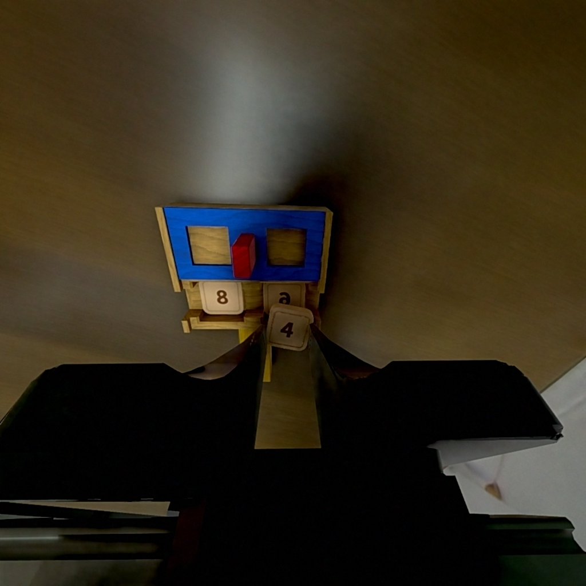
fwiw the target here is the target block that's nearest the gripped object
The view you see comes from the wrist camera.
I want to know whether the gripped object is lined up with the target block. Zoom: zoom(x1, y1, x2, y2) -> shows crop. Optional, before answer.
zoom(230, 250, 340, 360)
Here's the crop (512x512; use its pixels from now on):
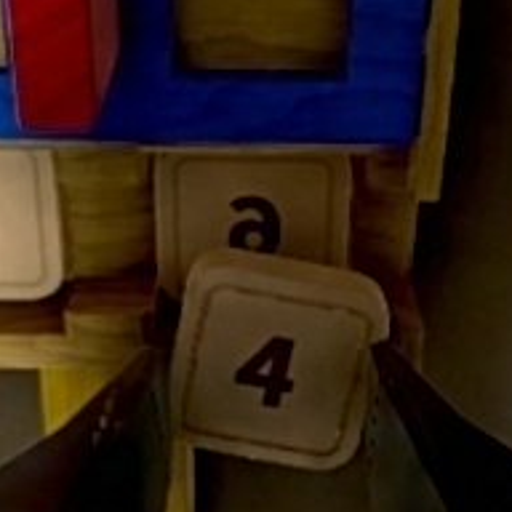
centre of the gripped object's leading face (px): (274, 347)
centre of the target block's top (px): (253, 228)
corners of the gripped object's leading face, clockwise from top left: (196, 238), (392, 278), (346, 449), (160, 414)
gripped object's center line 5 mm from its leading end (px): (274, 363)
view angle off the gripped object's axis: 26°
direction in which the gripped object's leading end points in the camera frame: [-0.02, -0.31, 0.95]
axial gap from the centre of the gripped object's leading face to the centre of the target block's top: 10.1 mm
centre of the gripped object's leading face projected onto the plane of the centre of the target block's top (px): (272, 308)
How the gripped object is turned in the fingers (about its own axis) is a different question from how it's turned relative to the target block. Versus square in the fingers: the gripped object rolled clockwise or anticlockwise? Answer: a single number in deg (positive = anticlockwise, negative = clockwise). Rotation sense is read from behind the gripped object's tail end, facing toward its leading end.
-13
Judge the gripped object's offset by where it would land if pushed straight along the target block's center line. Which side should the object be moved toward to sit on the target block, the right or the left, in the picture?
left
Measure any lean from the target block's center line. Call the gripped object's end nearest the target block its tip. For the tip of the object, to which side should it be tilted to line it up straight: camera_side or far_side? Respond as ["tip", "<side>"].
["tip", "camera_side"]
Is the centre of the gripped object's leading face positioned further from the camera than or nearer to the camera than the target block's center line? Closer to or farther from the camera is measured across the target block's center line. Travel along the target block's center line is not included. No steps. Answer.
further
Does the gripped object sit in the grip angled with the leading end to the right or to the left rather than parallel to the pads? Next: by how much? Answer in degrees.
1° left
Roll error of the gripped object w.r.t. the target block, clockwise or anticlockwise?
clockwise
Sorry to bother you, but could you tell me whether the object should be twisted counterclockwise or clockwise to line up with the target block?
Counterclockwise
